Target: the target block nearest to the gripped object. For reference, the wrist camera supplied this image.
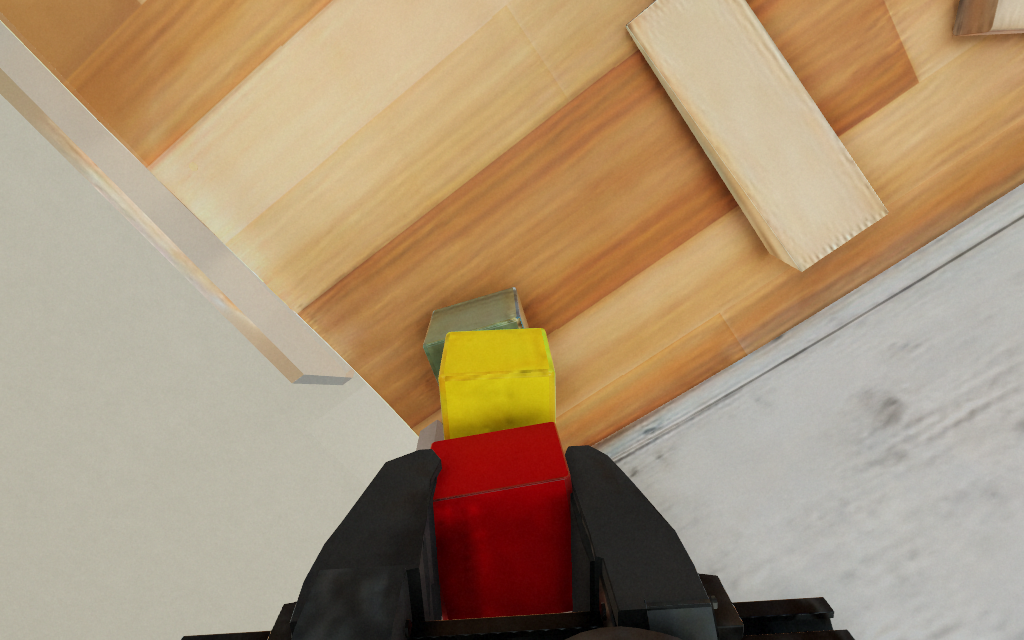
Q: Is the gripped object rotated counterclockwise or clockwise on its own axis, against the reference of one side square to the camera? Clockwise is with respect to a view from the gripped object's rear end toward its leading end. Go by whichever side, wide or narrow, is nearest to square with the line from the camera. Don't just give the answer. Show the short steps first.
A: Across its leading end, its midline runs from (442, 495) to (563, 474)
Square to the camera, that would run from (441, 487) to (564, 483)
So it's rolled about 8° counterclockwise
So: counterclockwise

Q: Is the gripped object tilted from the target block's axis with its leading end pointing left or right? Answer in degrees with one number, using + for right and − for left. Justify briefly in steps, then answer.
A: Leading end at (503, 485)
20 mm back along its center line: (504, 531)
If it were straight, that would be at (504, 547)
The difference has a component of 0.1 px right
At about 4.86 px/mm, that's 0.1 / 4.86 = 0.0 mm
Its rear end leans asin(0.0 / 20) = 0° that way
So: 0

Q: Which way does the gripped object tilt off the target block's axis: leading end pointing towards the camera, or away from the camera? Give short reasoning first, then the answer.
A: If it were straight, the gripped object would be seen about 38° from end-on
It's seen about 27° from end-on
Its rear end leans 38 - 27 = 11° towards the camera, so its leading end points away from the camera
So: away

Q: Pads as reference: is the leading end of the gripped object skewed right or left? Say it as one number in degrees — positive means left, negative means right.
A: 0

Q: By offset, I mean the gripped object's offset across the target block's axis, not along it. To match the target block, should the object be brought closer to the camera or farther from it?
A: Closer

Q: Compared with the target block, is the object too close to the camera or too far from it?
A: Too far

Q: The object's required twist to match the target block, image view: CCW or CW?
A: CW

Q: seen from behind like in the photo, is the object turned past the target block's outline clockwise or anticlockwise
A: anticlockwise

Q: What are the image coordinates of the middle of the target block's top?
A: (499, 425)

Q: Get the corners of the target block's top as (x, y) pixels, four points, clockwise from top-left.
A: (437, 376), (556, 371), (556, 470), (446, 475)

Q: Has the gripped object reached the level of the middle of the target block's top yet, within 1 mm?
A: no

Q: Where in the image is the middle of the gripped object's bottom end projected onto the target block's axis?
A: (500, 452)

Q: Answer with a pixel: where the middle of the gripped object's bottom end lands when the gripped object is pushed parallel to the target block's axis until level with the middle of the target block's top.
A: (502, 455)
